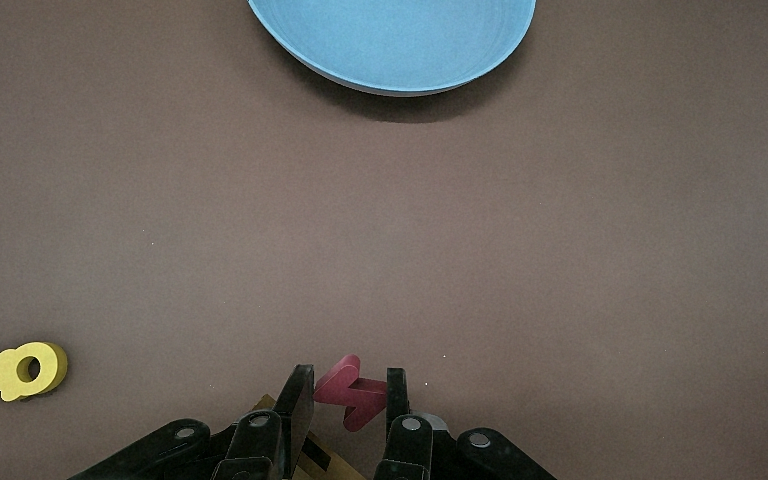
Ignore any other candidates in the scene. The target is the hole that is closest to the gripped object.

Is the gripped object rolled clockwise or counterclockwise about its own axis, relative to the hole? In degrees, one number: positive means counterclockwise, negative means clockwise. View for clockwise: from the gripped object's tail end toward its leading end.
12
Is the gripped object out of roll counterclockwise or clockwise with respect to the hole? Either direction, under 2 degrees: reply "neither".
counterclockwise
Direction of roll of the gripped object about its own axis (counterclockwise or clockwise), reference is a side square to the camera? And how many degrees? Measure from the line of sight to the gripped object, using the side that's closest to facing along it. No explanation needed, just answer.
23 degrees counterclockwise
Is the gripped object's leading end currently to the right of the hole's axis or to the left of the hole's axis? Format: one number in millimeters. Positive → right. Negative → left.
0.3
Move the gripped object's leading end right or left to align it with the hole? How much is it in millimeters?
0.3 mm left
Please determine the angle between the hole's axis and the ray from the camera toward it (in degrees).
59
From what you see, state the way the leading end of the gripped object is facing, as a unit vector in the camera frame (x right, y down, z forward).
[-0.70, 0.69, 0.18]
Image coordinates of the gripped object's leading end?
x=332, y=410
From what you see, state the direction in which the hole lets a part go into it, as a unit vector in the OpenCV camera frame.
[-0.63, 0.77, 0.07]
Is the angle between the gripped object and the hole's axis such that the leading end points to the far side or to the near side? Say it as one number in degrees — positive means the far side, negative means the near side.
5
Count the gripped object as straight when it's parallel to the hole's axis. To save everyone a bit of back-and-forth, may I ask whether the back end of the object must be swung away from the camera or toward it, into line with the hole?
Away
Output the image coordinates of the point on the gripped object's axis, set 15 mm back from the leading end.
x=358, y=386
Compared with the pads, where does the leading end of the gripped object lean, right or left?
left
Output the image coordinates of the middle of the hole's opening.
x=304, y=443
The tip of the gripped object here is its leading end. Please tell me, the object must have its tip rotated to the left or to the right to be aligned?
To the right.
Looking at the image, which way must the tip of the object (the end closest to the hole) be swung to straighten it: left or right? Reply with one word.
right
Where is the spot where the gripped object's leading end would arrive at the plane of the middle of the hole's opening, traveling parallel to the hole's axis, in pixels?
x=311, y=435
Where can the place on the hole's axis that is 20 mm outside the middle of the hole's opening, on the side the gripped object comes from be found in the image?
x=336, y=404
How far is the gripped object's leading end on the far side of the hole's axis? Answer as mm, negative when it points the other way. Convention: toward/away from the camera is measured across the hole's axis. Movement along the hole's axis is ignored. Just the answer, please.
7.6
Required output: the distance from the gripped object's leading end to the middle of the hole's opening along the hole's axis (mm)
13.7
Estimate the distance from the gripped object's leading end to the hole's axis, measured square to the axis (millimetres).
7.6
